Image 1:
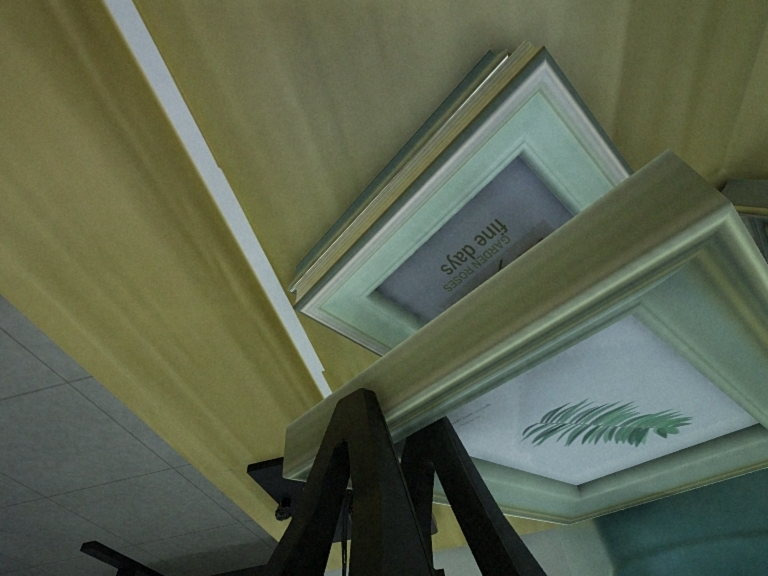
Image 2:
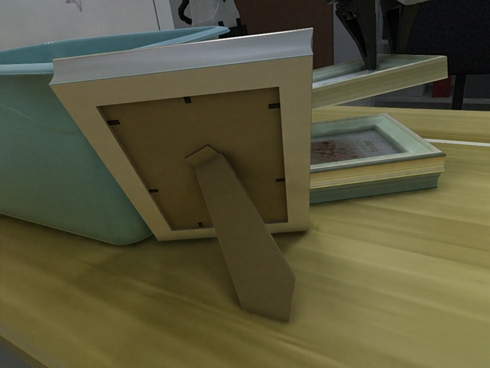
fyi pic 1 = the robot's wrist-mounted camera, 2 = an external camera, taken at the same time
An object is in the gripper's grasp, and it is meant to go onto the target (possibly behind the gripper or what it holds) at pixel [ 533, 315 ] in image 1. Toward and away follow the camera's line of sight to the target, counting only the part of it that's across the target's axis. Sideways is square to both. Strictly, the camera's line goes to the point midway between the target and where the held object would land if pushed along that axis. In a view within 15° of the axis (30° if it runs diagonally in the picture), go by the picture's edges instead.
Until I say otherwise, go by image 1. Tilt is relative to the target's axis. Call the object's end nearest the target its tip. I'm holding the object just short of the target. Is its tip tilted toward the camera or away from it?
Toward the camera.
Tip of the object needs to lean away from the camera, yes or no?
Yes
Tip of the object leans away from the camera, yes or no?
No
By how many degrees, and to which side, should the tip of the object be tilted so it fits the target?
5° to the left
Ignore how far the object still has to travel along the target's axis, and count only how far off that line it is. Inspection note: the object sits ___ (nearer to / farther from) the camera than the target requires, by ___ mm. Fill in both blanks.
Farther from, 5.7 mm
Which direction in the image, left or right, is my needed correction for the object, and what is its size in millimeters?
Right, 2.0 mm
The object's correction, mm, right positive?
2.0 mm
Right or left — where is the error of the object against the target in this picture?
Left
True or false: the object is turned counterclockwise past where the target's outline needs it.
True
